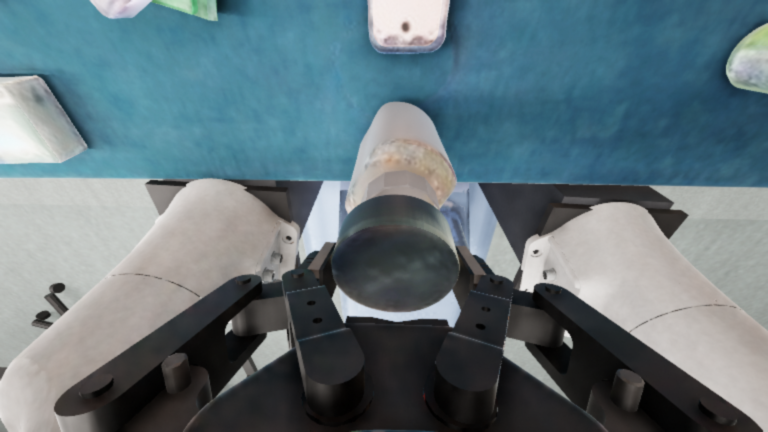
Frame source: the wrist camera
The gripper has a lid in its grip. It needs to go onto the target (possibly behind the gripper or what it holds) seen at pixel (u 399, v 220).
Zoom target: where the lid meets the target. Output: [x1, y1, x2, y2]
[280, 130, 490, 340]
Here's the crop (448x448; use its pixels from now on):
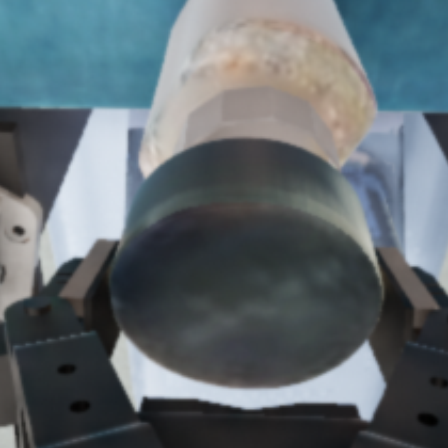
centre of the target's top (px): [255, 193]
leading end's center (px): [245, 238]
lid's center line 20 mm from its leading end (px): [245, 295]
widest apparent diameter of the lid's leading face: 238 px
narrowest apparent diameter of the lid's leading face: 181 px
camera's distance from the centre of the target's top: 19.0 cm
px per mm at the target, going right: 3.2
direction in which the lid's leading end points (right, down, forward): [0.04, -0.58, 0.81]
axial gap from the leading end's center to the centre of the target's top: 36 mm
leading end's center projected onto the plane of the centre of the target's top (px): [244, 162]
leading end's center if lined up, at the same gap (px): [259, 271]

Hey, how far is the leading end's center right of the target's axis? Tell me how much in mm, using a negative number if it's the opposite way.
-3

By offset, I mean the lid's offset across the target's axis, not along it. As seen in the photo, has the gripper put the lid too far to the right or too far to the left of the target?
It has put it too far to the left.

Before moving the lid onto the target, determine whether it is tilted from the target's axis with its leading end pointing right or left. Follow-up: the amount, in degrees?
right, 1.2°

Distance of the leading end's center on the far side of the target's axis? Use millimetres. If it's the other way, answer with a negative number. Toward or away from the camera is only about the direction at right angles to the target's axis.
-12

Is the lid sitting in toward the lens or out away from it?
in
